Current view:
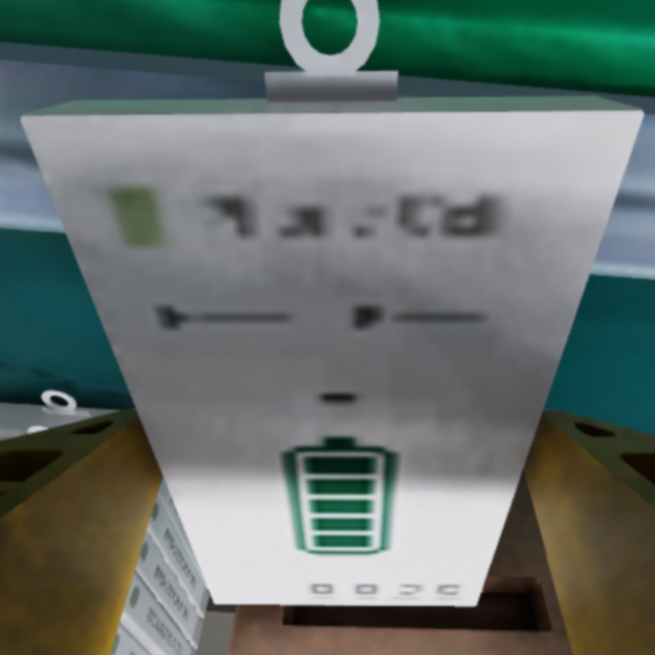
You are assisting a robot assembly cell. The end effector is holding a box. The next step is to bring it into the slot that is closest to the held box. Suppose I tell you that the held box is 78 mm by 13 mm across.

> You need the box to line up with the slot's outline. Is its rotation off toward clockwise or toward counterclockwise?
It's off toward counterclockwise.
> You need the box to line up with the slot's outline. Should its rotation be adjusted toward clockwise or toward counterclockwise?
It should be adjusted toward clockwise.
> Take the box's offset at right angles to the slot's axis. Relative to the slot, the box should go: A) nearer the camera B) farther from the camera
A
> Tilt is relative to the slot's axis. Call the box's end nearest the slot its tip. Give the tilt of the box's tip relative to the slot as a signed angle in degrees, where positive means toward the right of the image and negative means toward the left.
-5.1°
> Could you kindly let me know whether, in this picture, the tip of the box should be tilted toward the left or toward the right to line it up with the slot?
The tip should be tilted toward the right.
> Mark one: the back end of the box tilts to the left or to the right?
right
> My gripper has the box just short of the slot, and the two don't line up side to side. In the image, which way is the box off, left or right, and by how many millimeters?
Left, 19.8 mm
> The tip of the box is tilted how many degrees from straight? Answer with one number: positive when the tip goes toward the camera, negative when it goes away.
+7.3°
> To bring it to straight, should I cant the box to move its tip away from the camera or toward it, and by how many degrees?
Tip away from the camera, 7.3°
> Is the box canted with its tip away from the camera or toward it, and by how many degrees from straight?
Tip toward the camera, 7.3°
